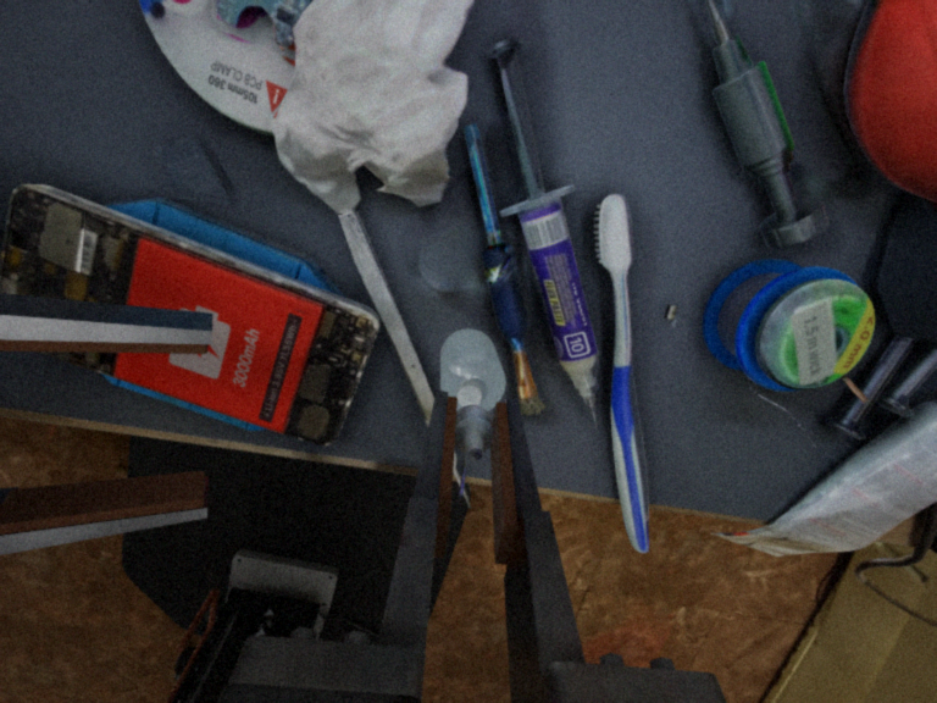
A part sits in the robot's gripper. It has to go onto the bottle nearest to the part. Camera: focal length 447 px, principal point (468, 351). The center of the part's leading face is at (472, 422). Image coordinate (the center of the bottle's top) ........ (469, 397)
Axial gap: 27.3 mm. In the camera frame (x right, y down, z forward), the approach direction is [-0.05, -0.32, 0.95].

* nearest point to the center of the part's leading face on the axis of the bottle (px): (473, 431)
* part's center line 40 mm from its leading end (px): (478, 498)
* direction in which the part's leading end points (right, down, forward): [-0.03, -0.31, 0.95]
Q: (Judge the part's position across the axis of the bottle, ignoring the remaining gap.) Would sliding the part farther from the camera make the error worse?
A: No
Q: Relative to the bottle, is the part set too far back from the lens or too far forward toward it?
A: Too far forward toward the lens, 3.3 mm.
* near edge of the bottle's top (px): (467, 385)
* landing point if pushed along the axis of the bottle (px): (468, 389)
